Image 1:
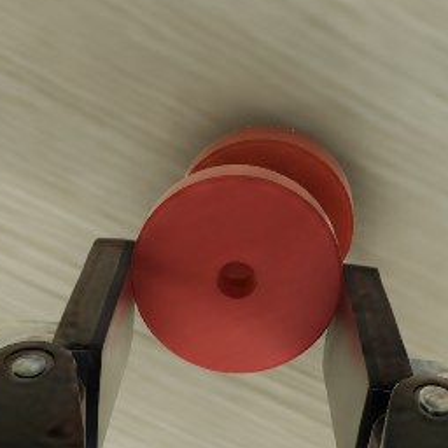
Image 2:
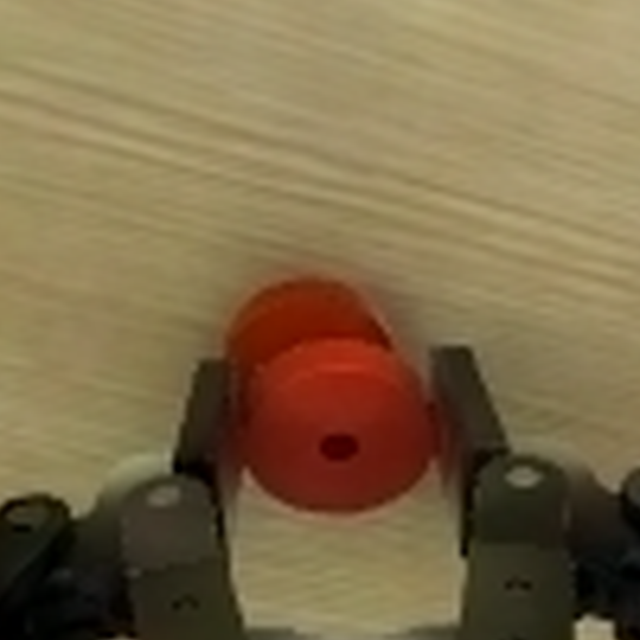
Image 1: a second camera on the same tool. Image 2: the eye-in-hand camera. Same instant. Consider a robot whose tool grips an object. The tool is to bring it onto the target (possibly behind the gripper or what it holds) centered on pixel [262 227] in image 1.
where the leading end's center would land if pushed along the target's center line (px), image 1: [244, 225]
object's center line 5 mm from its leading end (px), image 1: [237, 270]
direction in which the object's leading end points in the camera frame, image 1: [0.00, -0.31, 0.95]
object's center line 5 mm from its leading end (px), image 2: [337, 430]

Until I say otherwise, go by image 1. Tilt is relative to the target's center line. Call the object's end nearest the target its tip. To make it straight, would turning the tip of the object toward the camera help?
Yes

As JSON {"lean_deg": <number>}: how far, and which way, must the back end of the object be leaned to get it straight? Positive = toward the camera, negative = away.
{"lean_deg": -9.1}

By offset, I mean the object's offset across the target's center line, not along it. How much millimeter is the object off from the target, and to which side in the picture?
3.6 mm to the left

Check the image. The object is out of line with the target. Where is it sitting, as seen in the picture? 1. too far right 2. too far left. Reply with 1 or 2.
2

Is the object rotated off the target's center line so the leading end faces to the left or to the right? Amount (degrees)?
left, 2.7 degrees

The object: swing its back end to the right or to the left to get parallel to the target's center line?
left
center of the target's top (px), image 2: [310, 375]
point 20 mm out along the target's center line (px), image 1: [255, 275]
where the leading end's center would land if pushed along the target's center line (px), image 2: [327, 374]
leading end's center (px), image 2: [335, 413]
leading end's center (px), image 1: [237, 261]
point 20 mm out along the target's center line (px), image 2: [319, 425]
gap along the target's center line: 15.8 mm
